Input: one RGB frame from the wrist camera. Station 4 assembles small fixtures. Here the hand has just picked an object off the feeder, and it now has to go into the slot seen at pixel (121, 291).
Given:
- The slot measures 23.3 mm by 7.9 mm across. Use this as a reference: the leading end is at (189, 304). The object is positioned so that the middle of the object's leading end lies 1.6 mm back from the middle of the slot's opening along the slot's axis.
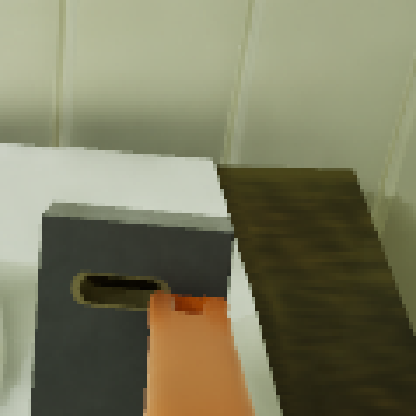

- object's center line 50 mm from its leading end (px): (191, 340)
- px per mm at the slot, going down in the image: 3.5
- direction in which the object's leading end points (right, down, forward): [-0.03, -0.24, 0.97]
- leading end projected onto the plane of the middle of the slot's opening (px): (189, 303)
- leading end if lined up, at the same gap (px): (120, 292)
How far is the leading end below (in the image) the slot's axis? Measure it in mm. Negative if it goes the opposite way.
3.5
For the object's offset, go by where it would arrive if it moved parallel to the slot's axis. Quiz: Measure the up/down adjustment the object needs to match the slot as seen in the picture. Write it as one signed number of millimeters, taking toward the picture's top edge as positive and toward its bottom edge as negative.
+3.5 mm
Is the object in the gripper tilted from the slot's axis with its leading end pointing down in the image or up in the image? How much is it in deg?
down, 1 degree
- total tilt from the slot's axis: 1 degree
